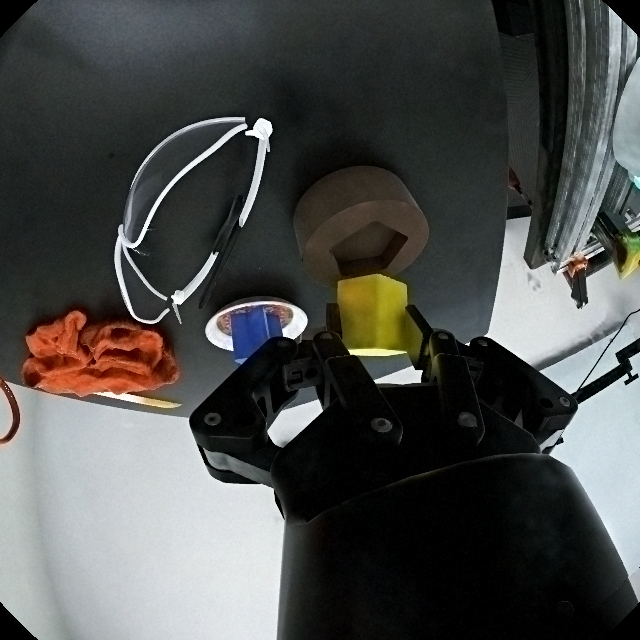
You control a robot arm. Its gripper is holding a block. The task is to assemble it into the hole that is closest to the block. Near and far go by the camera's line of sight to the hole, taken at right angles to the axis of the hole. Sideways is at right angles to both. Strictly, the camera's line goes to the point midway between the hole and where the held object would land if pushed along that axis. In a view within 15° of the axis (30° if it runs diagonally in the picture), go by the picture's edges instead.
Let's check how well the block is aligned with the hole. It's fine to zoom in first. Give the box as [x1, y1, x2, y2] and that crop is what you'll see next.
[250, 150, 480, 380]
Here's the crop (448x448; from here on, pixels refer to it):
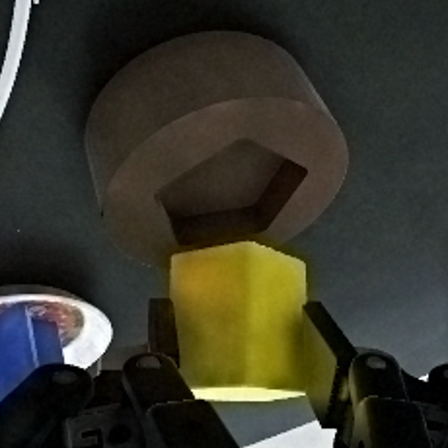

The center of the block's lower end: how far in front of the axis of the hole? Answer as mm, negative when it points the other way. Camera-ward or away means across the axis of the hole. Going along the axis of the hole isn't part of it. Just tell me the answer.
-19.2

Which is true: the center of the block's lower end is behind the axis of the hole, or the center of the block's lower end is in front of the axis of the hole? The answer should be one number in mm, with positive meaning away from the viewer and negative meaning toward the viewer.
19.2

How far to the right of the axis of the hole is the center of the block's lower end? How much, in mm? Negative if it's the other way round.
-5.8

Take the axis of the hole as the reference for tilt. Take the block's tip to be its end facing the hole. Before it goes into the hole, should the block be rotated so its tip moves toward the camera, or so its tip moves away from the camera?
It should be rotated so its tip moves away from the camera.

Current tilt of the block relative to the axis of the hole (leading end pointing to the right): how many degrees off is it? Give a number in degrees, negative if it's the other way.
19

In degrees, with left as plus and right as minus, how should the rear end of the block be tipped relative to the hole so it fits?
-19°
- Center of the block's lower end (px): [236, 265]
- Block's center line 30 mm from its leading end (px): [236, 362]
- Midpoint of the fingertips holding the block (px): [233, 326]
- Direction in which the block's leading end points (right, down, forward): [0.04, -0.98, 0.21]
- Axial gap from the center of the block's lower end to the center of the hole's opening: 10.1 mm
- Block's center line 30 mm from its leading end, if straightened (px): [267, 352]
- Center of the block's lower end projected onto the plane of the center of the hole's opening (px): [226, 238]
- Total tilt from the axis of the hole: 21°
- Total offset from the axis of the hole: 20.0 mm
